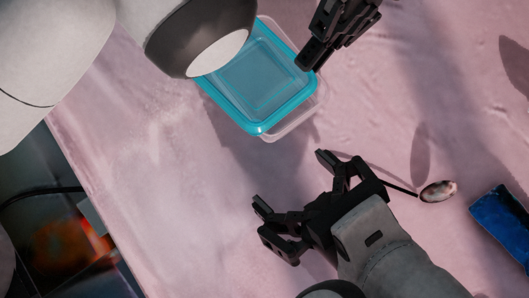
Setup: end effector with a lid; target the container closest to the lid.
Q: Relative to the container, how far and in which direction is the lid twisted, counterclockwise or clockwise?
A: It's twisted 4° counterclockwise.
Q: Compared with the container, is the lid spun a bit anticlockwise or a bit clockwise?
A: anticlockwise
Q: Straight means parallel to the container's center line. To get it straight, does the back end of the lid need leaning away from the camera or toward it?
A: Toward the camera
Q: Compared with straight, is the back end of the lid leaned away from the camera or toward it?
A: Away from the camera
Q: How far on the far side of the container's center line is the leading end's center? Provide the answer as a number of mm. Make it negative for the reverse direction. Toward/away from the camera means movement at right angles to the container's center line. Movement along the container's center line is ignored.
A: -6.4
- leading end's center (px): [247, 70]
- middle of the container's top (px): [266, 74]
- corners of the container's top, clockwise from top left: [198, 56], [265, 8], [335, 93], [268, 142]
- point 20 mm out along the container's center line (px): [267, 68]
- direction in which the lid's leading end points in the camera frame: [-0.01, 0.45, 0.89]
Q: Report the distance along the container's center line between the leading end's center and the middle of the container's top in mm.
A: Unclear from this far: roughly 0 to 54 mm. A closer look would help.
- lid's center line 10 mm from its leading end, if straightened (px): [247, 67]
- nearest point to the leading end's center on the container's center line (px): [267, 66]
